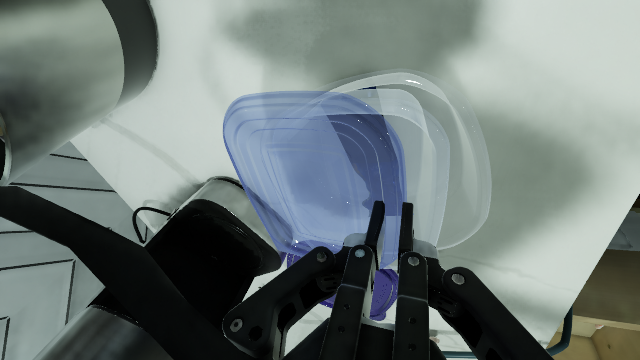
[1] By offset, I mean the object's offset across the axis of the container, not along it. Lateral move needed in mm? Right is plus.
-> 28 mm

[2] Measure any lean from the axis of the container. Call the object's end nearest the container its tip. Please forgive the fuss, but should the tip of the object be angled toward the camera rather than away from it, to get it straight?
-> No

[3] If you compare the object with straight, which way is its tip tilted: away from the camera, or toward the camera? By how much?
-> Toward the camera, 5 degrees

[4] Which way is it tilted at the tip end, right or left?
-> right

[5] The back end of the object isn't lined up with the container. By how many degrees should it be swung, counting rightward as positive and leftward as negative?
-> +2°
